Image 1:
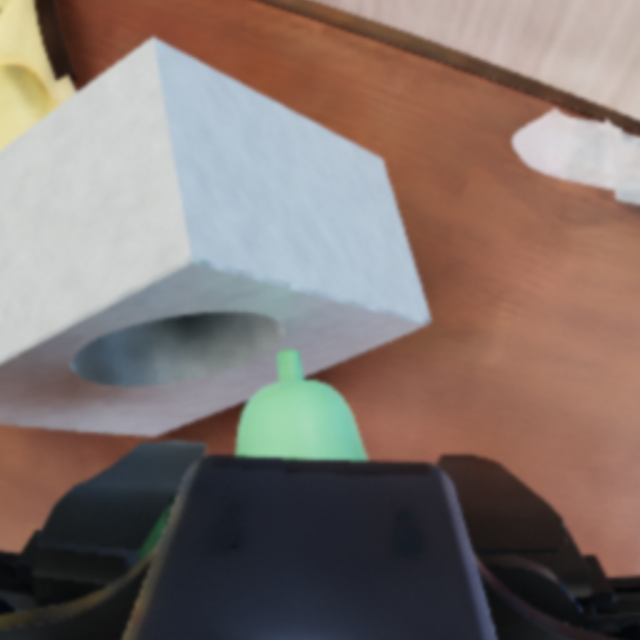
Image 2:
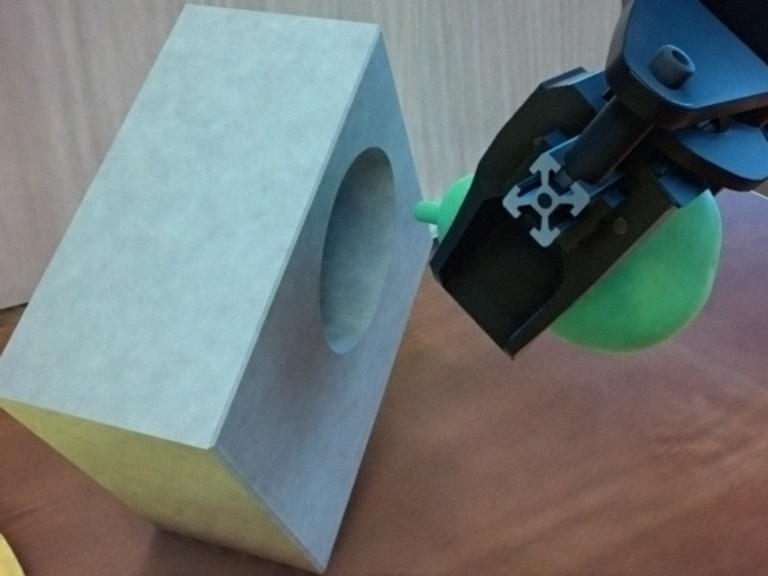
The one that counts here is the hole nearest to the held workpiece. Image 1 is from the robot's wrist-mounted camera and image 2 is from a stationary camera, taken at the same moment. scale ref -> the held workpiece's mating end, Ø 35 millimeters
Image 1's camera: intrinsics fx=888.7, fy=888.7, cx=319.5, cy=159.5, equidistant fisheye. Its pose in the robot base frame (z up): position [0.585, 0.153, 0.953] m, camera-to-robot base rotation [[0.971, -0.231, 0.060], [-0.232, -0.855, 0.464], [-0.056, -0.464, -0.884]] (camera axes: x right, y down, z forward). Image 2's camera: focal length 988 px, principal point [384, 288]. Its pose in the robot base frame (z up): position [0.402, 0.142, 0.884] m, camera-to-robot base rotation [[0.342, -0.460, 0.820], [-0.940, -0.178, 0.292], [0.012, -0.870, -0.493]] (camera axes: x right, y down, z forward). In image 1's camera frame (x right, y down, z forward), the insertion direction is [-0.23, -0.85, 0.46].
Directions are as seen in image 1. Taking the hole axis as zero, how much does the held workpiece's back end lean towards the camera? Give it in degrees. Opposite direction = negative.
1
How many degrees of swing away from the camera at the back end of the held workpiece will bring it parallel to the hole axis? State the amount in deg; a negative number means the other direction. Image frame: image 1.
1
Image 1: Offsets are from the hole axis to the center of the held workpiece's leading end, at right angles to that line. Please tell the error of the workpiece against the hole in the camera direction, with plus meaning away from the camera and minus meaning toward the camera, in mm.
-2.3 mm
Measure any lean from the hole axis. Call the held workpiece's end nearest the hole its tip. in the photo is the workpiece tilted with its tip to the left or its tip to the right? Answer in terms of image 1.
right
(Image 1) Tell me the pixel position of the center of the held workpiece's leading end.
[287, 351]
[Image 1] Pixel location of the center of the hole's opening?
[178, 352]
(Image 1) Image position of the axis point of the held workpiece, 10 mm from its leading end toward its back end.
[293, 403]
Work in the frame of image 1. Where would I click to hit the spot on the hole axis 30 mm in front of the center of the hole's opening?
[209, 509]
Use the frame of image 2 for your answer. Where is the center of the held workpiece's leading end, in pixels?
[416, 210]
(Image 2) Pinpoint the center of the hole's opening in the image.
[360, 250]
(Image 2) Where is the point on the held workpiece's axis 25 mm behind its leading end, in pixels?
[530, 231]
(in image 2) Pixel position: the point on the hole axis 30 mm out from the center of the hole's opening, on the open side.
[512, 277]
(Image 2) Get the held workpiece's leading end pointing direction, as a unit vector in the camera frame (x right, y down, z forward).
[-0.89, -0.20, 0.41]
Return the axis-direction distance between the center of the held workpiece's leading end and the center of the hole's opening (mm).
4.7
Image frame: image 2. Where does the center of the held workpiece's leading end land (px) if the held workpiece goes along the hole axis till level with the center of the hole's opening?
[395, 207]
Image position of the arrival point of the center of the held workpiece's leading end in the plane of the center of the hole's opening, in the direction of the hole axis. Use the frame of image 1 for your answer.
[282, 327]
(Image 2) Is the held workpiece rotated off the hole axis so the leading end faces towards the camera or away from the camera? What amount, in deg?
7 deg away
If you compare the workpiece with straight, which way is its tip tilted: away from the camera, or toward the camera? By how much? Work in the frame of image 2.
Away from the camera, 7 degrees
